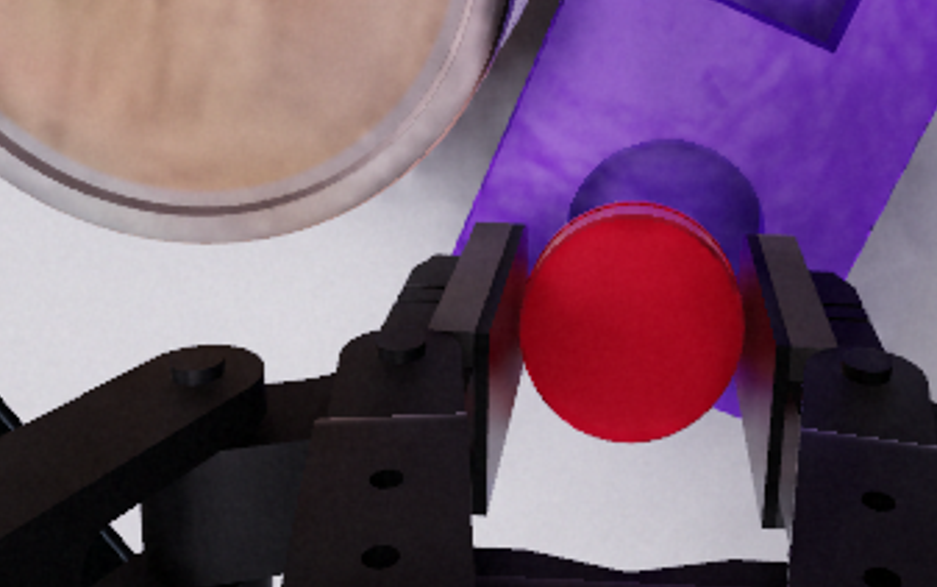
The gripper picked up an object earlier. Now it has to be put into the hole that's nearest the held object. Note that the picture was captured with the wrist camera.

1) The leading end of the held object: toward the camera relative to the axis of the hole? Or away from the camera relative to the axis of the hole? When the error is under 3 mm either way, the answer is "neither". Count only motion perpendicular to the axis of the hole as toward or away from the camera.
neither
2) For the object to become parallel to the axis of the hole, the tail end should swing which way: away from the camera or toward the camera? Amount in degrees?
Away, 14°
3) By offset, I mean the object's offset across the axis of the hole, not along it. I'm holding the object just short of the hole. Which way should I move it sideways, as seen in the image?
Right.
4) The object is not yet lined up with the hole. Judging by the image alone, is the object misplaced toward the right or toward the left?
Toward the left
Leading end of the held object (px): (631, 309)
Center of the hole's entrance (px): (664, 237)
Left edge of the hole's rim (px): (562, 236)
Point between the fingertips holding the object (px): (632, 313)
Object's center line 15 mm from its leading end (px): (630, 331)
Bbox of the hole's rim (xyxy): [565, 139, 764, 330]
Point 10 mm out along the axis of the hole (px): (665, 260)
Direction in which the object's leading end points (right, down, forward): [0.02, -0.01, 1.00]
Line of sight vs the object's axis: 11°
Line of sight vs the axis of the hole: 21°
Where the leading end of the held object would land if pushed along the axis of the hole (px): (634, 240)
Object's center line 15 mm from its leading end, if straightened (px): (629, 359)
